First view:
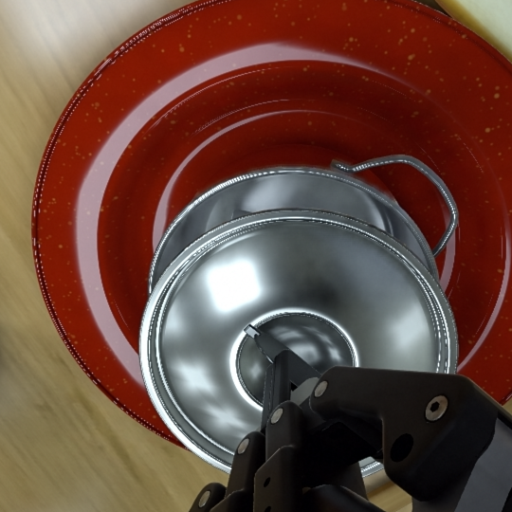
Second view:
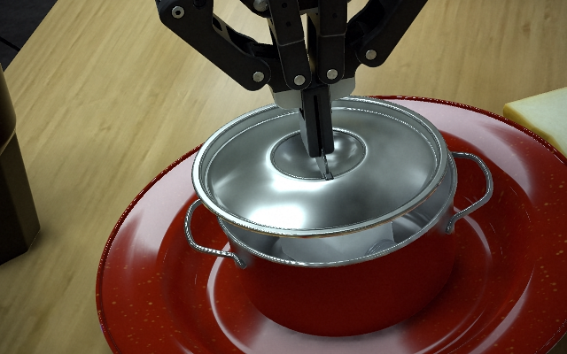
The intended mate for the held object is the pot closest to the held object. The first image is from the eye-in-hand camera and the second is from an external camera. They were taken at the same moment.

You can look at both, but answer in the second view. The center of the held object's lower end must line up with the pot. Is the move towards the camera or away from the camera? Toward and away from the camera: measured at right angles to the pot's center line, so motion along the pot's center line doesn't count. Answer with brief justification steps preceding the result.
The second view: leading end at (319, 168), pot at (333, 181)
The first view: leading end at (295, 353), pot at (291, 308)
Let g be the gap along the axis, d the offset away from the second view's camera, and s the offset to the right in the second view
s ≈ -5.5 mm
In the second view it looks 7.2 mm out along the axis: 0.79 g + 0.62 d = 7.2
In the first view it looks 17.6 mm out along the axis: 0.53 g - 0.63 d - 0.57 s = 17.6
Solving: g = 16.3 mm, d = -9.2 mm
=> away

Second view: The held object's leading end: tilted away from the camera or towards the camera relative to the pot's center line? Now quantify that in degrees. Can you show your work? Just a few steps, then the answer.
Leading end at (319, 168)
10 mm back along its center line: (318, 151)
If it were straight, that would be at (316, 152)
The difference has a component of 0.9 px away from the camera
At about 1.26 px/mm, that's 0.9 / 1.26 = 0.7 mm
Its rear end leans asin(0.7 / 10) = 4° that way, so its leading end points towards the camera
=> towards, 4°

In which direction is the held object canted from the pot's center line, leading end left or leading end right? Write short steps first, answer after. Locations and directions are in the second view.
Leading end at (319, 168)
10 mm back along its center line: (318, 151)
If it were straight, that would be at (316, 152)
The difference has a component of 1.4 px right
At about 2.11 px/mm, that's 1.4 / 2.11 = 0.7 mm
Its rear end leans asin(0.7 / 10) = 4° that way, so its leading end points left
=> left

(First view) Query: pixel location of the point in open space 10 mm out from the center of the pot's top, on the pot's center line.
(291, 321)

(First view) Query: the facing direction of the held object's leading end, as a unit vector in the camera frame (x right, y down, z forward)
[0.05, -0.31, 0.95]

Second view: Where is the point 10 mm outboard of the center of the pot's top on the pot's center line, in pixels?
(330, 165)

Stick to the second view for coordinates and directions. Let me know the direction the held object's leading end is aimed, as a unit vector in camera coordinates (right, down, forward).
[0.10, 0.83, 0.55]

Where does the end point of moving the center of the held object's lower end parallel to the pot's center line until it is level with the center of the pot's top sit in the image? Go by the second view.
(324, 195)

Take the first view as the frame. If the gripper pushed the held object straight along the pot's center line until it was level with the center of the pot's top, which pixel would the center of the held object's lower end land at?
(296, 329)
